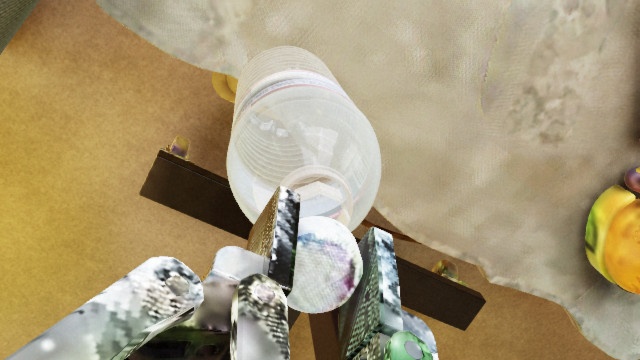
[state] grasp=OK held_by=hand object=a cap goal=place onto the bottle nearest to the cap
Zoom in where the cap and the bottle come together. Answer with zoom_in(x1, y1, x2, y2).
zoom_in(230, 130, 410, 310)
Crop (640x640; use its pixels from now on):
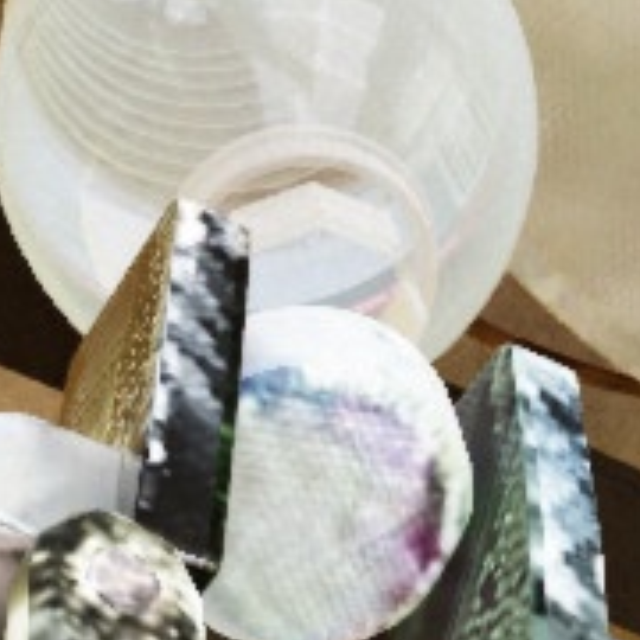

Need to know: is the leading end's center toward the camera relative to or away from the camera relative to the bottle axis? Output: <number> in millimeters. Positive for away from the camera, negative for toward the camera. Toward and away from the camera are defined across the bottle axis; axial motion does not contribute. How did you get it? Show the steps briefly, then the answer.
Leading end at (297, 451), bottle at (315, 318)
Gap along the axis ≈ 22.8 mm
Pushed straight on, it lands at (271, 331)
Its miss has a component of 1.9 px away from the camera
Scale that way ≈ 9.53 px/mm
Offset = 1.9 / 9.53 = 0.2 mm
Answer: 0.2

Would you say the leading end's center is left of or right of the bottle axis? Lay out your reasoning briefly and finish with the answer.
Leading end at (297, 451), bottle at (315, 318)
Gap along the axis ≈ 22.8 mm
Pushed straight on, it lands at (271, 331)
Its miss has a component of 45.5 px left
Scale that way ≈ 10.64 px/mm
Offset = 45.5 / 10.64 = 4.3 mm
Answer: Left

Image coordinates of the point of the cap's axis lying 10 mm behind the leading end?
(310, 512)

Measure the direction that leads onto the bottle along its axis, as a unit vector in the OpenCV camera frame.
[-0.12, -0.37, 0.92]

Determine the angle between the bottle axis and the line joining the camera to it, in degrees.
27 deg

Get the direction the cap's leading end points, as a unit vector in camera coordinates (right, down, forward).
[-0.11, -0.34, 0.93]

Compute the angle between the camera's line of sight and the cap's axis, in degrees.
29 deg

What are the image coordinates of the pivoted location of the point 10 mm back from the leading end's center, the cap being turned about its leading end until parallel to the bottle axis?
(310, 515)
